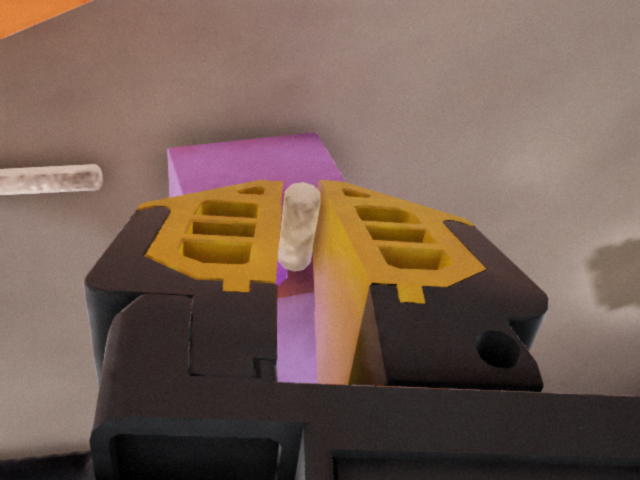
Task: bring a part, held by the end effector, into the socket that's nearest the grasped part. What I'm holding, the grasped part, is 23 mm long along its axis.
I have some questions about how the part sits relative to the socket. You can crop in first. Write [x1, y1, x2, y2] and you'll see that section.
[210, 150, 380, 320]
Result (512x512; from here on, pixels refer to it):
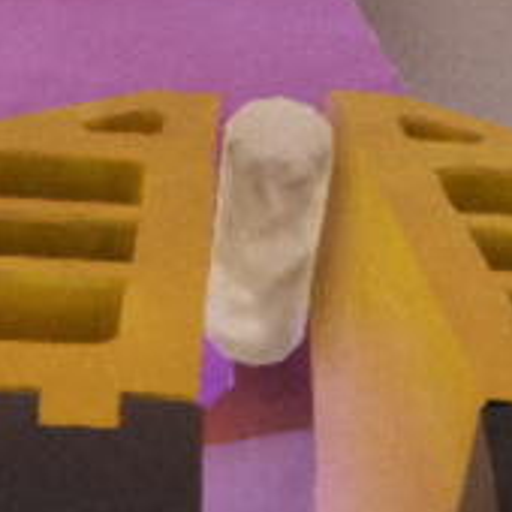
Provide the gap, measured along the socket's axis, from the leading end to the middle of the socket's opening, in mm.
4.4 mm
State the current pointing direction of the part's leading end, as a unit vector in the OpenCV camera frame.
[-0.11, 0.65, 0.75]
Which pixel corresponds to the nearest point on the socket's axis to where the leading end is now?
[160, 321]
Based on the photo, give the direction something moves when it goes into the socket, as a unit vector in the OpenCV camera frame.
[-0.10, 0.75, 0.66]
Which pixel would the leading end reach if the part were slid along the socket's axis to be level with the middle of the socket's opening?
[248, 374]
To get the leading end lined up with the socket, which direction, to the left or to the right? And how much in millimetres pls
left, 7.3 mm
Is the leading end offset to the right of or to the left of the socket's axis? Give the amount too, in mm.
right, 7.3 mm
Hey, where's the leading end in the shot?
[252, 333]
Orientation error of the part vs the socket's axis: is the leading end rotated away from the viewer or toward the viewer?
away
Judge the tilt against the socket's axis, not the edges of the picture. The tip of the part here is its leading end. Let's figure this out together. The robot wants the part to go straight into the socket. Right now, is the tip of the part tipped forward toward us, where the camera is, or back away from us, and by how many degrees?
Back away from us, 7.9 degrees.
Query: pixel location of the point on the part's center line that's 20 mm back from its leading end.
[277, 157]
